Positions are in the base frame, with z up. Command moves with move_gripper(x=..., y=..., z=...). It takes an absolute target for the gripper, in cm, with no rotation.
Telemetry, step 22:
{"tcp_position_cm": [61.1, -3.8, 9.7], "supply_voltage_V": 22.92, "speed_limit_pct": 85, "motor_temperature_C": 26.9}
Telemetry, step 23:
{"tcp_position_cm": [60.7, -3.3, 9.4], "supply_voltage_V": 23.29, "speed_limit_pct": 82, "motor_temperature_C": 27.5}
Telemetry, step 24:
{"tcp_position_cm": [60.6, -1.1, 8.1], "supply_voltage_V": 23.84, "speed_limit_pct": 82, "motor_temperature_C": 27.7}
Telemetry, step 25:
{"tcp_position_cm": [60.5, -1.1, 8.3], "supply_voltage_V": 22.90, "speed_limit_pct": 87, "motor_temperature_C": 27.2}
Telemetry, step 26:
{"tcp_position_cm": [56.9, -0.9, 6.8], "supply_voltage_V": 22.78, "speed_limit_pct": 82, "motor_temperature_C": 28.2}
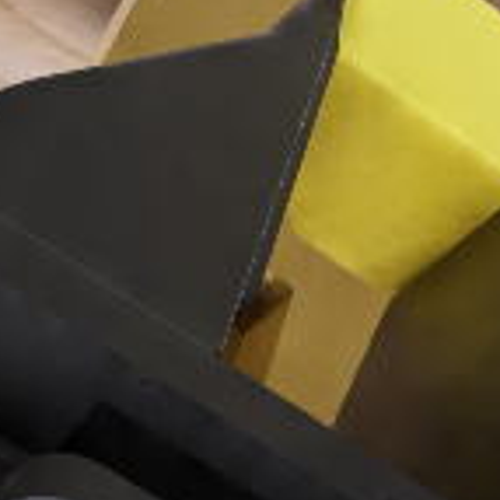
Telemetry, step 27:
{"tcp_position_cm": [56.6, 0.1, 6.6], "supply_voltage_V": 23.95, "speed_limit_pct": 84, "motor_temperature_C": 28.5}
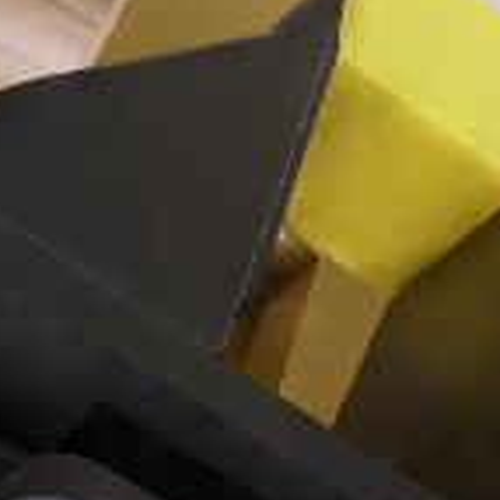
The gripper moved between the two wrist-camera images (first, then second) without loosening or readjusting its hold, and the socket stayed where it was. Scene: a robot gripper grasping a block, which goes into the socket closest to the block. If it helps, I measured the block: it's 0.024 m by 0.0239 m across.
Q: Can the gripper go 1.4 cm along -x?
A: move_gripper(x=55.2, y=0.1, z=6.6)
